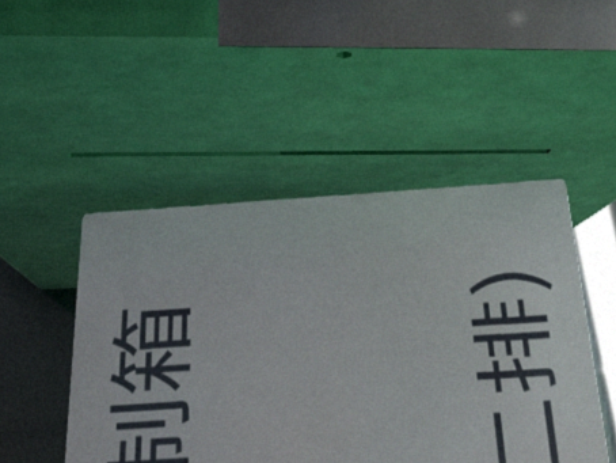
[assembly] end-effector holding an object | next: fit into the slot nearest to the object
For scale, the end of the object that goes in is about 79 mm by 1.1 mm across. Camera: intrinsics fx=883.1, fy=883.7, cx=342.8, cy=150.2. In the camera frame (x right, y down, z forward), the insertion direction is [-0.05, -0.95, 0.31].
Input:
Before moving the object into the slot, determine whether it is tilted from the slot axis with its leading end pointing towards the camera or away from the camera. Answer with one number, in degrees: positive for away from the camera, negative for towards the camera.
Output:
5
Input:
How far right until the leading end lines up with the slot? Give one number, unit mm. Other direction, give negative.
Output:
-0.3
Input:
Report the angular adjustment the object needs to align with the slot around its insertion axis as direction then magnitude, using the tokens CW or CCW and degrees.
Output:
CW 11
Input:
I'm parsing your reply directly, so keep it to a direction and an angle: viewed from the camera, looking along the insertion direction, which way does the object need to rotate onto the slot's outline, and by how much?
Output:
clockwise 11°
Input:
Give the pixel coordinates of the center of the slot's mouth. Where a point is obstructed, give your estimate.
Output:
(317, 153)
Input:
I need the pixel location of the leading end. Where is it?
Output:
(320, 195)
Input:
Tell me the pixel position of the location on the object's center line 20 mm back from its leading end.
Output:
(325, 317)
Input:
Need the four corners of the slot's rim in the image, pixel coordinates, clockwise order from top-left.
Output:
(67, 152), (552, 149), (547, 153), (70, 157)
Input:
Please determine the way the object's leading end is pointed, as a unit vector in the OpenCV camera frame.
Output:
[-0.05, -0.92, 0.39]
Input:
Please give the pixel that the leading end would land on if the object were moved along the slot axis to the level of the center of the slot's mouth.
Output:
(319, 153)
